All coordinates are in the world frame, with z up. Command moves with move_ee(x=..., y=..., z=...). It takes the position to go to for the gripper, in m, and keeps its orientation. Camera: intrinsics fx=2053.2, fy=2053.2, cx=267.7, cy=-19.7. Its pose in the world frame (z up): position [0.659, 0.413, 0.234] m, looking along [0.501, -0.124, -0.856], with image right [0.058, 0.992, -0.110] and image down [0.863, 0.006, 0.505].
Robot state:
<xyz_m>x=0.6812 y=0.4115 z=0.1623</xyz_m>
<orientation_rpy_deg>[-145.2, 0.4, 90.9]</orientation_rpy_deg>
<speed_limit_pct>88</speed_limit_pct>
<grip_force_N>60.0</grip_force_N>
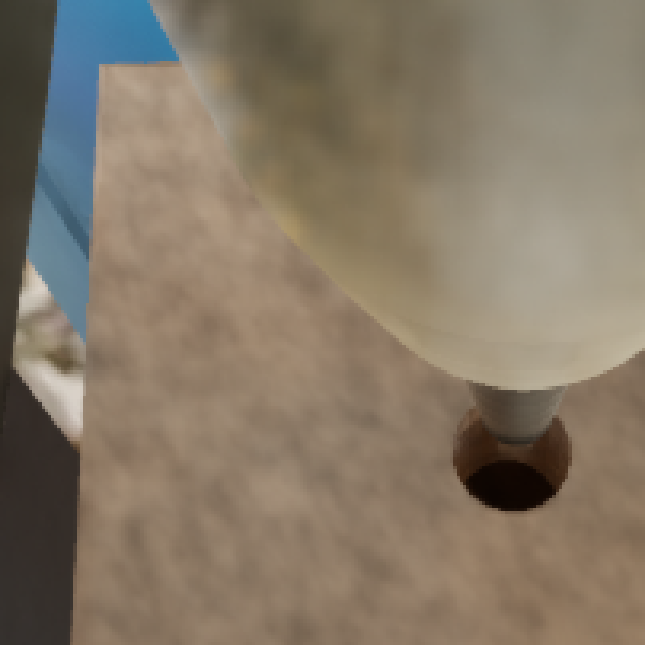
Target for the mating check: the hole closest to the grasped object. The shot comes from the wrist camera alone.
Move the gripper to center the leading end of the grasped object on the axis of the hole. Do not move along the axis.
move_ee(x=0.6800, y=0.4114, z=0.1605)
